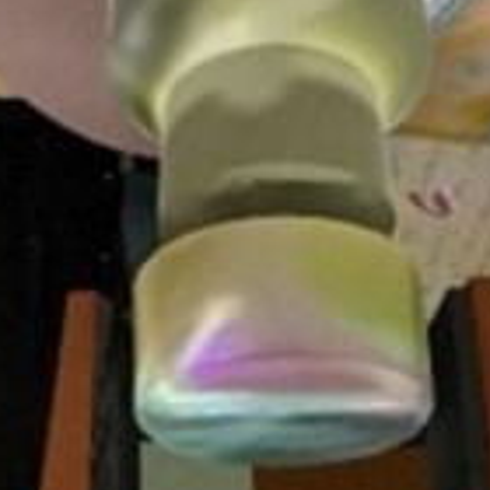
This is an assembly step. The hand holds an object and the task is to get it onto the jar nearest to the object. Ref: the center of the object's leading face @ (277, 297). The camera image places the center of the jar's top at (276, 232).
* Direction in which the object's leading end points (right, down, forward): [-0.01, -0.93, 0.37]
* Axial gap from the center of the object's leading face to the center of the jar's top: 9.1 mm
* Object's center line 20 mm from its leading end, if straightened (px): (282, 412)
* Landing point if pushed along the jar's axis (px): (275, 249)
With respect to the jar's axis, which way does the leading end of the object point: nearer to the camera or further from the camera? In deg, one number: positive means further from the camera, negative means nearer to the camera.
0
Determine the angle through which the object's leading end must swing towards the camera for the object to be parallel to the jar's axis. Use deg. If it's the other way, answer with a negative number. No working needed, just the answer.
0
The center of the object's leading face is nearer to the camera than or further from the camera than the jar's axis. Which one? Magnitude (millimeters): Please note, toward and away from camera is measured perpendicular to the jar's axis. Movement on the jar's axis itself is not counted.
Further, 5.4 mm
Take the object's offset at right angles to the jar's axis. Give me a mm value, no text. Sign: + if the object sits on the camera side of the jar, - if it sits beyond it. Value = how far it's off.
-5.4
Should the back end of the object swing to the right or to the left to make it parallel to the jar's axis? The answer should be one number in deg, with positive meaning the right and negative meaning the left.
0
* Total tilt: 0 degrees
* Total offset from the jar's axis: 5.4 mm
